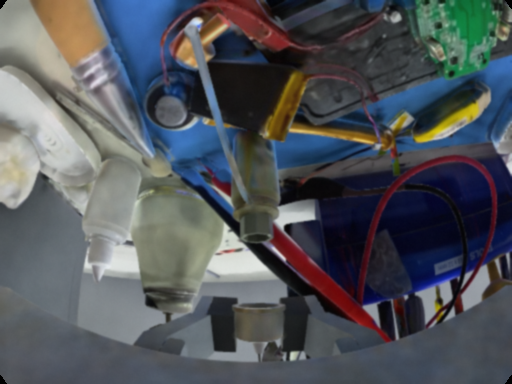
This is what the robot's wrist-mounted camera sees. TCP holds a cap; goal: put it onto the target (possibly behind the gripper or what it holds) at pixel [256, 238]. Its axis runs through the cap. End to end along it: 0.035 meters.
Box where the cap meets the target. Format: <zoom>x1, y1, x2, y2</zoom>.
<zoom>180, 180, 360, 360</zoom>
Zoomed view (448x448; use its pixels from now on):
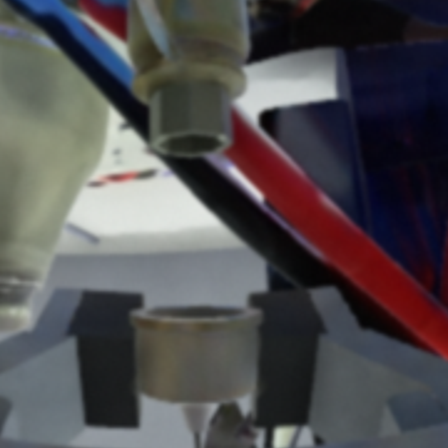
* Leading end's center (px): (196, 312)
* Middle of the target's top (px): (191, 144)
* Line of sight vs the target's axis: 72°
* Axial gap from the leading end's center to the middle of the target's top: 27.5 mm
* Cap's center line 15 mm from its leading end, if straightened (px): (199, 408)
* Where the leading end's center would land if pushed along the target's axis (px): (190, 141)

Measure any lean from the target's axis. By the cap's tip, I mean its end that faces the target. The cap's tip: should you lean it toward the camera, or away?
away

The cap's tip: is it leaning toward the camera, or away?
toward

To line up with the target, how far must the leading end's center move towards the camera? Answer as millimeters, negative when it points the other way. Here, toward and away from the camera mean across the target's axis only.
-1.9
